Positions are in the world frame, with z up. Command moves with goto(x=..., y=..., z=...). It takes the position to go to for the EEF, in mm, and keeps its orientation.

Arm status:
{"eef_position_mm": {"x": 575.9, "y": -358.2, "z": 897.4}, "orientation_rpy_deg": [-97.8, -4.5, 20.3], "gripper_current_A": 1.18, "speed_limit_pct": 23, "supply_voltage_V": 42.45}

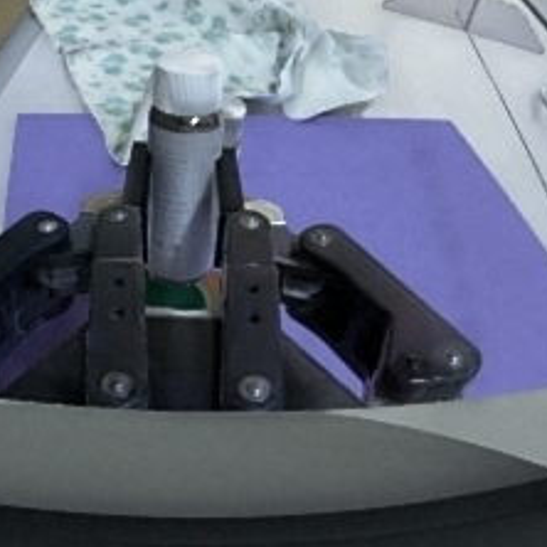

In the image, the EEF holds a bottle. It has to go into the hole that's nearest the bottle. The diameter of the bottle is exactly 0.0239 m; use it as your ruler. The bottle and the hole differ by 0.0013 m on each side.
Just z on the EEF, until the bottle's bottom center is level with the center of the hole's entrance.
goto(x=575.9, y=-358.2, z=877.4)
